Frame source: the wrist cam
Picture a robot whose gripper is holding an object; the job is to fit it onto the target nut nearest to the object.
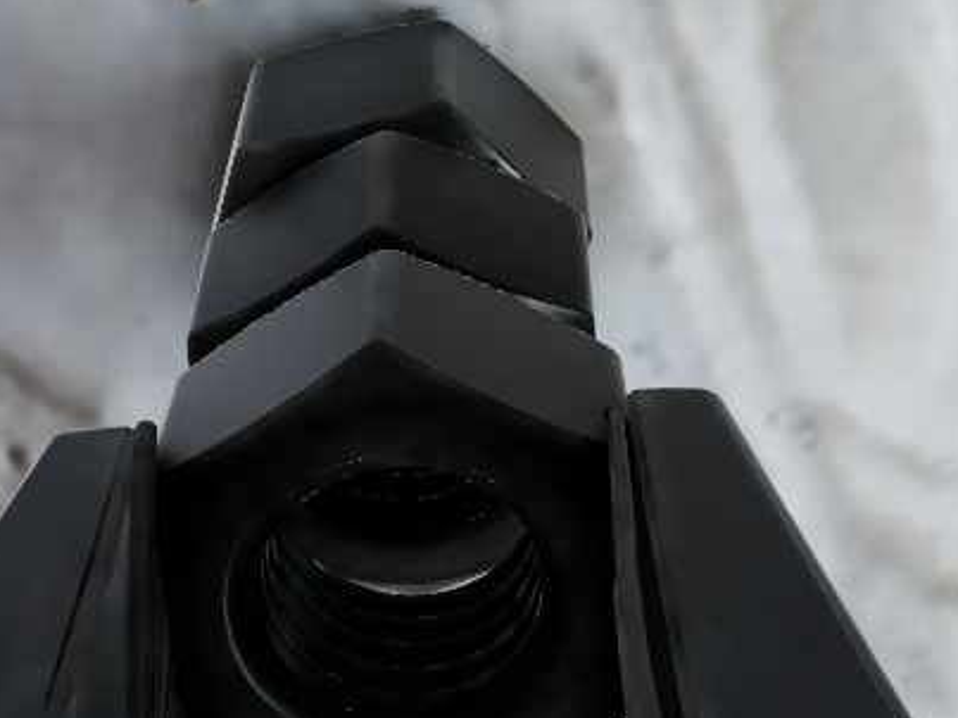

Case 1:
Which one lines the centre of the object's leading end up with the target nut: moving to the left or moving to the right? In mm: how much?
left, 0.6 mm
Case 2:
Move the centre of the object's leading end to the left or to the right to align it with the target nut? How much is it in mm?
left, 0.6 mm
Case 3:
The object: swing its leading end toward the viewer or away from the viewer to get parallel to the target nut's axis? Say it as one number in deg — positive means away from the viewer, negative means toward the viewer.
-10
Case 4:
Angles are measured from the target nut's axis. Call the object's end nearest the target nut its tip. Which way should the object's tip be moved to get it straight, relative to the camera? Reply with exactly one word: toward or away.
toward
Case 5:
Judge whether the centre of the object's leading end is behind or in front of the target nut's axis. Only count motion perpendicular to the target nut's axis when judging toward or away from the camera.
in front
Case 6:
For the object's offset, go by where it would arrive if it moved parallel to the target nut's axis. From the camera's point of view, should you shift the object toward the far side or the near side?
The far side
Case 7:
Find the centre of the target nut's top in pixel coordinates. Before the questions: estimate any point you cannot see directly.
(397, 434)
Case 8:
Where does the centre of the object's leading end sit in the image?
(406, 470)
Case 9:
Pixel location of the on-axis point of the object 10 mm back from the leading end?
(400, 584)
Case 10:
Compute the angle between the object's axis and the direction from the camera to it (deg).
29°
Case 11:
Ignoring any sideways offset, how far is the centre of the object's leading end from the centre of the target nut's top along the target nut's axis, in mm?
6.3 mm
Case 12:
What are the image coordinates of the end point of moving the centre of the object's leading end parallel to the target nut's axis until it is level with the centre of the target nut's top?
(410, 391)
